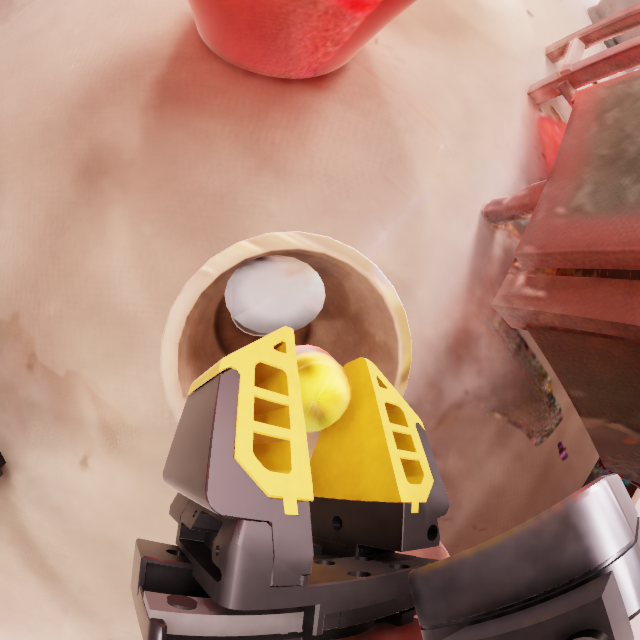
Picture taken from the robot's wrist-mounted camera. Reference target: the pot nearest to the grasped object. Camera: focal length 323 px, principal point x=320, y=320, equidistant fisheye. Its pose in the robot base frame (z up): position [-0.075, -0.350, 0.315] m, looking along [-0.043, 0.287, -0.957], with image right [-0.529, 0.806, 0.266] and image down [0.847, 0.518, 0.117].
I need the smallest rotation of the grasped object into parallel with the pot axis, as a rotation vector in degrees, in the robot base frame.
[7, -5, 0]

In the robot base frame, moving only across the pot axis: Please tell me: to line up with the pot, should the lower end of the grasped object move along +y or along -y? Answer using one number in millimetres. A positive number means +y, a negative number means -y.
2

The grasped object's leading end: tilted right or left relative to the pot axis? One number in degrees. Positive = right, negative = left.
-4

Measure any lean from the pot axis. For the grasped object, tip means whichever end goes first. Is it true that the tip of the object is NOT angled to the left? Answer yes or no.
no

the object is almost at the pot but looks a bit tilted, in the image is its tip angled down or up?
its tip is angled up.

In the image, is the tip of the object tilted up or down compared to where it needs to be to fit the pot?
up

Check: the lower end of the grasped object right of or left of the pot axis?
Left

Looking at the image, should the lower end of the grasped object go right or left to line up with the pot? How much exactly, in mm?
Right, 2 mm

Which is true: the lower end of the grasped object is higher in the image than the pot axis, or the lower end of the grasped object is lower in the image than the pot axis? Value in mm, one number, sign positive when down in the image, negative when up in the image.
-1

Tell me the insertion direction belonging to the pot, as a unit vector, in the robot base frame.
[0.00, 0.00, -1.00]
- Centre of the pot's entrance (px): x=295, y=368
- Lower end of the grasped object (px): x=302, y=380
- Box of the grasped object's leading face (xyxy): [264, 344, 337, 413]
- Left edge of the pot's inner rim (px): x=177, y=374
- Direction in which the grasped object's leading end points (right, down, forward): [-0.32, -0.25, 0.91]
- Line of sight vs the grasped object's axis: 30°
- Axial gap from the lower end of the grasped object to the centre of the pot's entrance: 23 mm
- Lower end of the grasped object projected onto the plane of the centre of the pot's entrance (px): x=291, y=366
